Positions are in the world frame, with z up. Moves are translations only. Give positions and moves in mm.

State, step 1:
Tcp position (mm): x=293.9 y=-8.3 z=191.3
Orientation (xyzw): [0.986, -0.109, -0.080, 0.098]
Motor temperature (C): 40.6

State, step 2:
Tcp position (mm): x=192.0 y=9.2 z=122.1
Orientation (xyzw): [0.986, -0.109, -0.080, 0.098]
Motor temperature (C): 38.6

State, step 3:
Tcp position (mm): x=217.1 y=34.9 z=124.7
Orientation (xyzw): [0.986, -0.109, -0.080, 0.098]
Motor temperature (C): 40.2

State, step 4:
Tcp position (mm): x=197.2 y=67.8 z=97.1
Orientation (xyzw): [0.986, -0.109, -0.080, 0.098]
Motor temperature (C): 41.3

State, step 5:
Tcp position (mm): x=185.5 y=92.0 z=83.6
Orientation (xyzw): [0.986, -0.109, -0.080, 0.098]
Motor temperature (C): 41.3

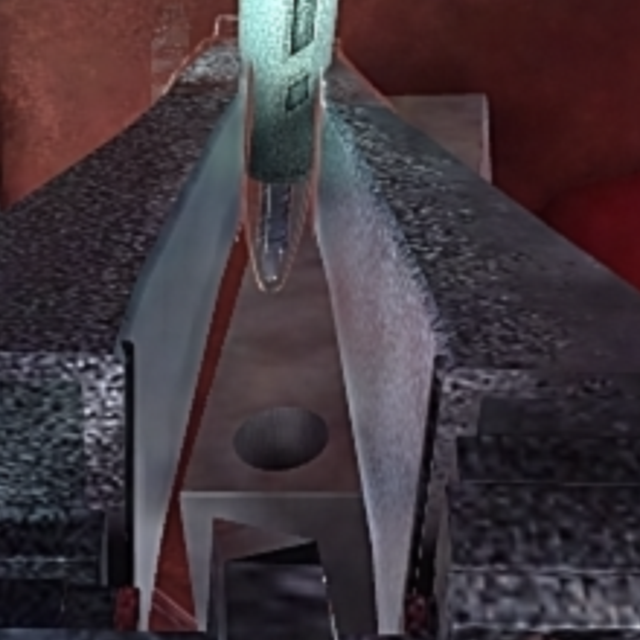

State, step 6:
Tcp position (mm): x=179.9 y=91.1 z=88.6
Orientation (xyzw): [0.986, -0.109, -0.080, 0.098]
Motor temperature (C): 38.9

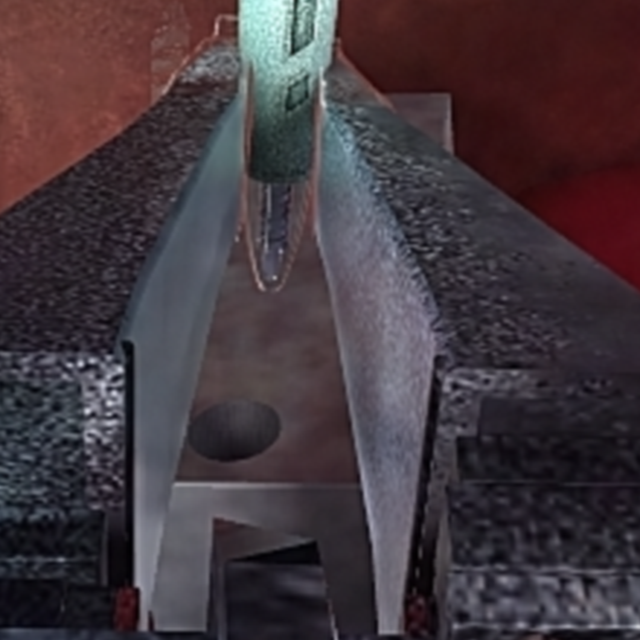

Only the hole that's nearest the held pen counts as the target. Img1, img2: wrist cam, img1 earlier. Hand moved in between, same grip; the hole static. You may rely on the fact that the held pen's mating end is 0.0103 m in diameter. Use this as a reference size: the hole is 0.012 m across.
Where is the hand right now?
x=179.9 y=91.1 z=88.6
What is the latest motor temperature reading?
38.9 C
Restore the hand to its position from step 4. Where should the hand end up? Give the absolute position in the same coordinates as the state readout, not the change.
x=197.2 y=67.8 z=97.1
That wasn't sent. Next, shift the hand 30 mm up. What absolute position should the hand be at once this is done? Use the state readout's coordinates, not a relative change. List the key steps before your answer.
Now at x=179.9 y=91.1 z=88.6
Move by x=0.0 y=0.0 z=30.0
x: 179.9 + 0.0 = 179.9
y: 91.1 + 0.0 = 91.1
z: 88.6 + 30.0 = 118.6
Answer: x=179.9 y=91.1 z=118.6
